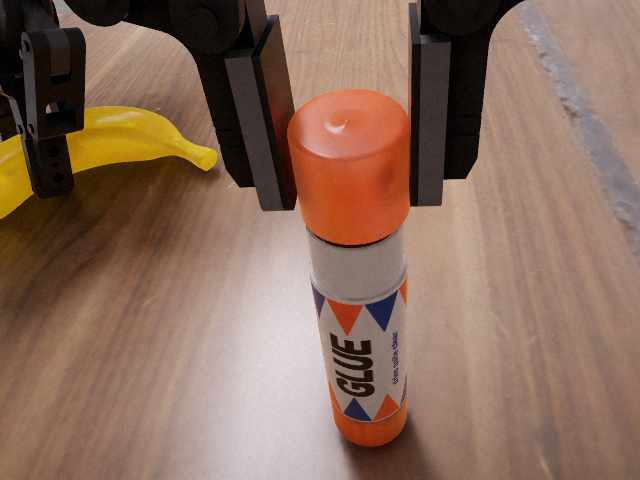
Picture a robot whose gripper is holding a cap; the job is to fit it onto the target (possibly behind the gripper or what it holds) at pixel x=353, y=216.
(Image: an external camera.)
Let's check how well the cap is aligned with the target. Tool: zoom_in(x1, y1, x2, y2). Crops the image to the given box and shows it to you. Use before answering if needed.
zoom_in(250, 80, 450, 280)
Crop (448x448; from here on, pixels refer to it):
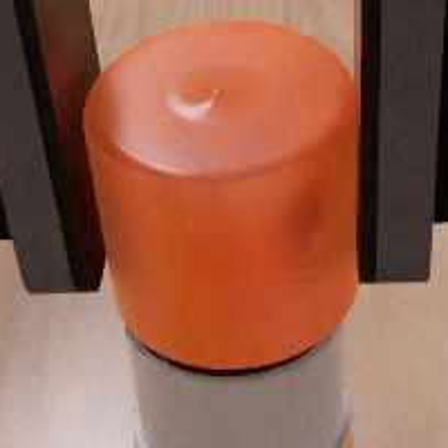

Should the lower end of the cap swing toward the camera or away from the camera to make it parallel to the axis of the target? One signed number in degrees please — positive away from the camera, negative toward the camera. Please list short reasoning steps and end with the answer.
Lower end at [235, 276]
20 mm back along its center line: [220, 132]
If it were straight, that would be at [223, 119]
The difference has a component of 11.8 px toward the camera
At about 5.4 px/mm, that's 11.8 / 5.4 = 2.2 mm
Its rear end leans asin(2.2 / 20) = 6° that way, so its lower end points away from the camera
=> -6

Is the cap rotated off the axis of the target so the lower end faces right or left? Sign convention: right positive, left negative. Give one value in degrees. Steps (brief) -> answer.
Lower end at [235, 276]
20 mm back along its center line: [220, 132]
If it were straight, that would be at [223, 119]
The difference has a component of 3.3 px left
At about 10.14 px/mm, that's 3.3 / 10.14 = 0.3 mm
Its rear end leans asin(0.3 / 20) = 1° that way, so its lower end points right
=> 1

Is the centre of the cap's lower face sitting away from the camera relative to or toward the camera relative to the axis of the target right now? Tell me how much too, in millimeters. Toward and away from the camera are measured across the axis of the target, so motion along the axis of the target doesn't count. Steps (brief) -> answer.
Lower end at [235, 276], target at [232, 305]
Gap along the axis ≈ 3.8 mm
Pushed straight on, it lands at [237, 303]
Its miss has a component of 1.9 px away from the camera
Scale that way ≈ 5.71 px/mm
Offset = 1.9 / 5.71 = 0.3 mm
=> away, 0.3 mm

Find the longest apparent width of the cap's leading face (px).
246 px

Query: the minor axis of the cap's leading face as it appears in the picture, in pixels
174 px

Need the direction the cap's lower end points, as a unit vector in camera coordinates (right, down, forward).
[0.12, 0.66, 0.75]
